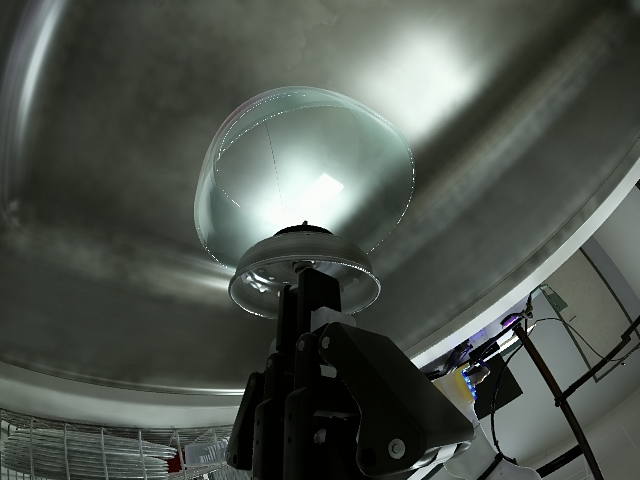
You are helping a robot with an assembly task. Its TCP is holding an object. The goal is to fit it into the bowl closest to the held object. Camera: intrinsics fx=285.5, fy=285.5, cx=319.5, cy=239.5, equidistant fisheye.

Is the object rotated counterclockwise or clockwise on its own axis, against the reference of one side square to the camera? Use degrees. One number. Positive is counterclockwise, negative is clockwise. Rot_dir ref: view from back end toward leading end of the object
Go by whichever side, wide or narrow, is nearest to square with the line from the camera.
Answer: -26

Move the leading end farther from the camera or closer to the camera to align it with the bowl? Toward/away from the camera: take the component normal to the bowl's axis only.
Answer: Farther

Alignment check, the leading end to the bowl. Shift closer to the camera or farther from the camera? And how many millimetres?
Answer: Farther, 3 mm

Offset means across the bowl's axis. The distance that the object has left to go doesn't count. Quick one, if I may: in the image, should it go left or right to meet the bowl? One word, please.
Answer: right

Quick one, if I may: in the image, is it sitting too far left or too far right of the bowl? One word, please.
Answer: left

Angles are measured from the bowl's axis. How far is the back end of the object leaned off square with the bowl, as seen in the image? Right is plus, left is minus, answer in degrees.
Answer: -16°

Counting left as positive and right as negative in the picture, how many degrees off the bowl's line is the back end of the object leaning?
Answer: 16°
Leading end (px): [303, 224]
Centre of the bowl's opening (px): [313, 213]
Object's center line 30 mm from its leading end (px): [304, 266]
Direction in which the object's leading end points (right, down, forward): [-0.04, -0.82, 0.57]
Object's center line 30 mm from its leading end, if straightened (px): [317, 261]
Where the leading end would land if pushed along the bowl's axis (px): [300, 215]
